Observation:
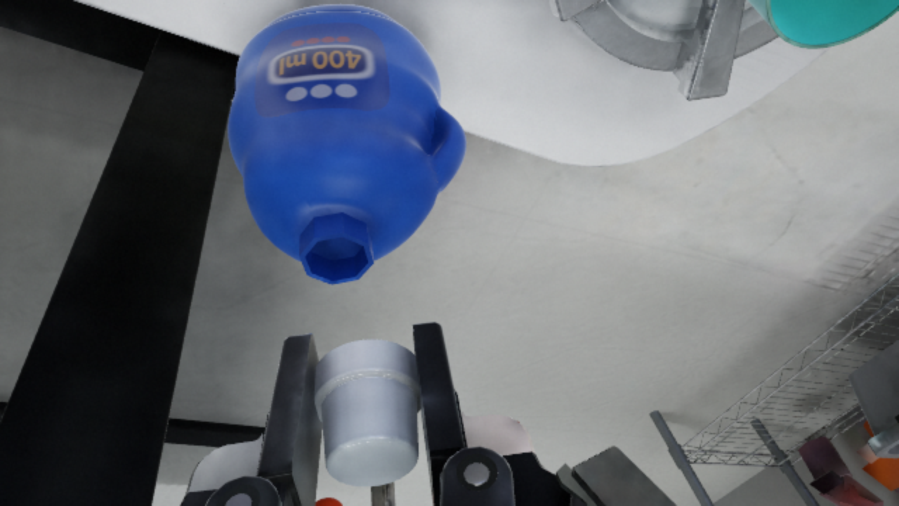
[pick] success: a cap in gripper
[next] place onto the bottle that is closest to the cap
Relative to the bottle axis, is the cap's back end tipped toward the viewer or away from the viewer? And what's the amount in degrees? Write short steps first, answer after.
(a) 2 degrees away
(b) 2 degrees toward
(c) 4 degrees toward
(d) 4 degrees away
If it were straight, the cap would be seen about 56° from end-on
It's seen about 52° from end-on
Its back end leans 56 - 52 = 4° toward the viewer, so its leading end points away from the viewer
So: c
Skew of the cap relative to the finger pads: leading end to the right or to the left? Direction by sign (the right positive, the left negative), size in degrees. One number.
-2
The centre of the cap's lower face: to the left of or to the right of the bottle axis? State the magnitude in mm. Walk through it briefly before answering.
Leading end at (367, 373), bottle at (337, 260)
Gap along the axis ≈ 33.4 mm
Pushed straight on, it lands at (362, 270)
Its miss has a component of 24.6 px to the right
Scale that way ≈ 3.73 px/mm
Offset = 24.6 / 3.73 = 6.6 mm
So: 6.6 mm right
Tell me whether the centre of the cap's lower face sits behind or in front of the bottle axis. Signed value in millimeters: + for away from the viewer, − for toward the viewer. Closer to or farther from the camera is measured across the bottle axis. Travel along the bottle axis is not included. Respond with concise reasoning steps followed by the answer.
Leading end at (367, 373), bottle at (337, 260)
Gap along the axis ≈ 33.4 mm
Pushed straight on, it lands at (362, 270)
Its miss has a component of 11.7 px away from the viewer
Scale that way ≈ 2.56 px/mm
Offset = 11.7 / 2.56 = 4.6 mm
So: 4.6
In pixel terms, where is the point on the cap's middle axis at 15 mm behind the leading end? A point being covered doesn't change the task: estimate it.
(371, 428)
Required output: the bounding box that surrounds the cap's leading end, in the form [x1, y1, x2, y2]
[313, 337, 420, 404]
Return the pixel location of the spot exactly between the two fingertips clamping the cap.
(368, 361)
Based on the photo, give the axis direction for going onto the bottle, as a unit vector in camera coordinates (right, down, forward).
[-0.15, -0.70, 0.70]
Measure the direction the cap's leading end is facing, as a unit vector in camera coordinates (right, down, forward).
[-0.15, -0.65, 0.75]
